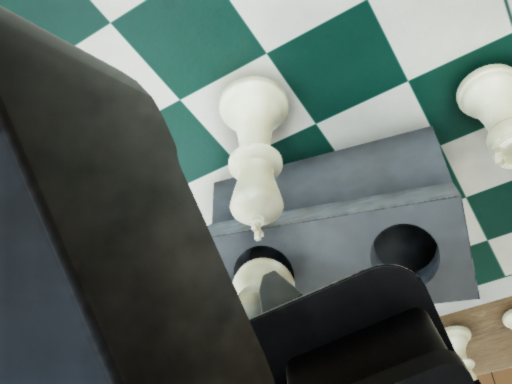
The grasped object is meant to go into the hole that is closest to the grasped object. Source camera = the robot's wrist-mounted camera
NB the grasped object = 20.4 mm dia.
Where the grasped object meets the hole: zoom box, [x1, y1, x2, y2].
[210, 240, 340, 370]
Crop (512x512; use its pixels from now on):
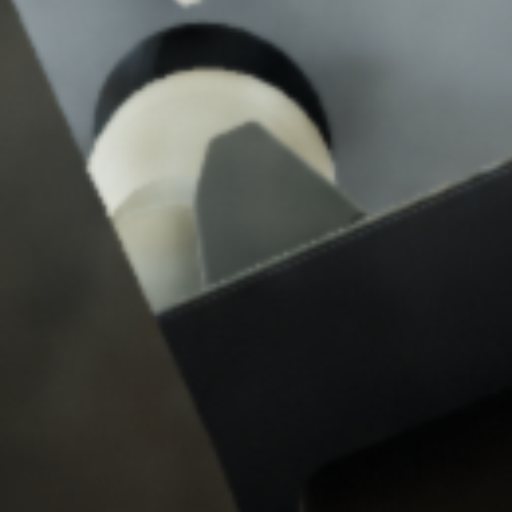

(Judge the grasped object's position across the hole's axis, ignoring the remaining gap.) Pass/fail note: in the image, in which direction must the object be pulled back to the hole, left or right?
Left

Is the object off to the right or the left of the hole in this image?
The right

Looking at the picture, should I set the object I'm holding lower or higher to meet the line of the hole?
higher

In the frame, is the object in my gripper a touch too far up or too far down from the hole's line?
down

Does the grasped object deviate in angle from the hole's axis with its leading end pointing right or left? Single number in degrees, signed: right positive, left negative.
-8.2

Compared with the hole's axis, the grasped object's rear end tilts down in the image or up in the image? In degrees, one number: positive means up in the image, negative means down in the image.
+2.8

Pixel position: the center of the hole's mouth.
(210, 143)

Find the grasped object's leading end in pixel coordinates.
(213, 188)

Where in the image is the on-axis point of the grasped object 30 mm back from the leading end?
(165, 301)

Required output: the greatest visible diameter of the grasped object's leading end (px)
248 px

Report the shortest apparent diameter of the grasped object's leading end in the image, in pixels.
238 px

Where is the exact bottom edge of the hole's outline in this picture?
(210, 262)

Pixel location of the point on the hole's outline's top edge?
(210, 23)

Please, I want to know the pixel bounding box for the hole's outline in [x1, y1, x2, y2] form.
[93, 23, 331, 262]

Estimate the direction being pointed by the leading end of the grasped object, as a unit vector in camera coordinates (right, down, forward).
[0.12, -0.09, 0.99]

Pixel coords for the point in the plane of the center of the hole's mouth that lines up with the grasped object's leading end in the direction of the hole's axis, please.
(235, 162)
